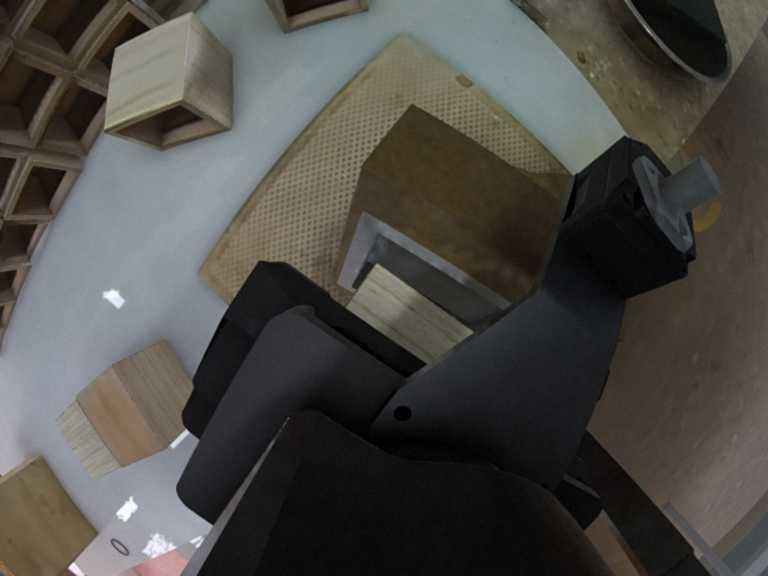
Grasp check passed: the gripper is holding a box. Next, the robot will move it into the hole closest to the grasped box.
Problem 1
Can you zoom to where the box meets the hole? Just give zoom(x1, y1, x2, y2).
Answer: zoom(330, 160, 660, 490)
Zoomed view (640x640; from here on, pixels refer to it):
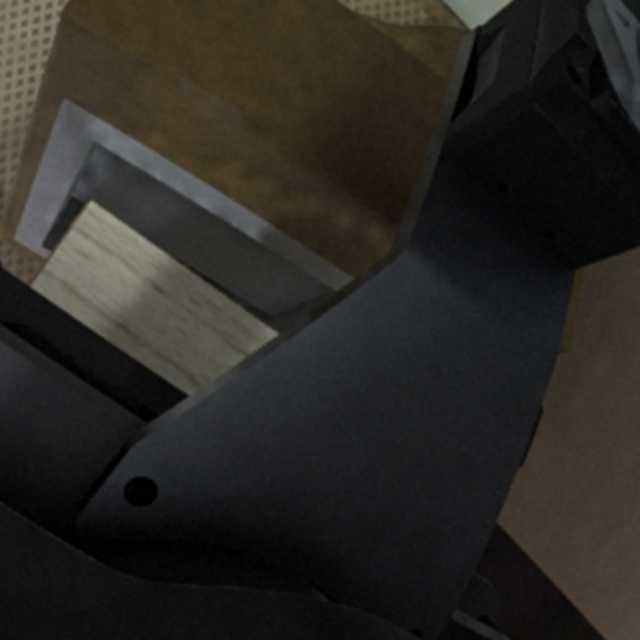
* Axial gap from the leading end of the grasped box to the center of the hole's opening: 11 mm
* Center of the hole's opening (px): [189, 281]
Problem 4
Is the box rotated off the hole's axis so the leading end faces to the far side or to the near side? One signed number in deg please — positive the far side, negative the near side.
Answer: -2
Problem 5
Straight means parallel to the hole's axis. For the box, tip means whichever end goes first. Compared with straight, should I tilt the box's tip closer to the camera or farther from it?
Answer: Farther from the camera.
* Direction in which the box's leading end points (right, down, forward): [0.54, -0.79, 0.30]
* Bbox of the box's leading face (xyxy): [45, 197, 370, 401]
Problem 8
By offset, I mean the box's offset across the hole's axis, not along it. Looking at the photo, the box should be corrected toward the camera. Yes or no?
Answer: Yes
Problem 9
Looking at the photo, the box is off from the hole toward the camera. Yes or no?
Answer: No
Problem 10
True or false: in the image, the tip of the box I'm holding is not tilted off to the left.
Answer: True
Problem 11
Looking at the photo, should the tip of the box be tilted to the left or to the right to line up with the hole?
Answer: To the left.
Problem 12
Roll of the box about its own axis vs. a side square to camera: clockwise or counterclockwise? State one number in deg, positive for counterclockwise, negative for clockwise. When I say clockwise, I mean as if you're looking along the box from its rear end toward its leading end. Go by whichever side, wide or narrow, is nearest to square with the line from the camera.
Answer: -12
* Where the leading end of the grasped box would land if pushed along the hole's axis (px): [198, 291]
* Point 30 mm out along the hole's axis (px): [143, 372]
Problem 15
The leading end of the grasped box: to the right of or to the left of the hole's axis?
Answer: Right
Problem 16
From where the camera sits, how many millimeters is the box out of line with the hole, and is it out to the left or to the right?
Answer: 4 mm, to the right
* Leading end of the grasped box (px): [182, 324]
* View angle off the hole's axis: 69 degrees
